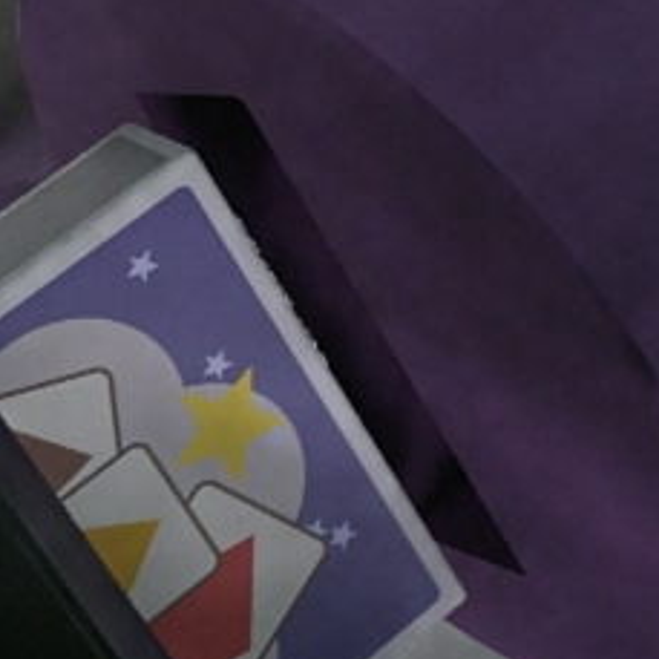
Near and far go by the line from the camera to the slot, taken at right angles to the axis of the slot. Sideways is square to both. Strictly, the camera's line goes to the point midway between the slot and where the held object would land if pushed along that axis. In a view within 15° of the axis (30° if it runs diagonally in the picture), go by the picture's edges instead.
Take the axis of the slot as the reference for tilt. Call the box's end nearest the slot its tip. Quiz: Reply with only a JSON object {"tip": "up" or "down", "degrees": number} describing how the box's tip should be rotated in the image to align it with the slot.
{"tip": "up", "degrees": 5}
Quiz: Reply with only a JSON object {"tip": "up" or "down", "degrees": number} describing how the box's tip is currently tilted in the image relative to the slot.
{"tip": "down", "degrees": 5}
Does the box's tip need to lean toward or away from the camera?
It needs to lean away from the camera.
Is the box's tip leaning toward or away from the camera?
It's leaning toward the camera.
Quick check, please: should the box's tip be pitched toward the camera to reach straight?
No
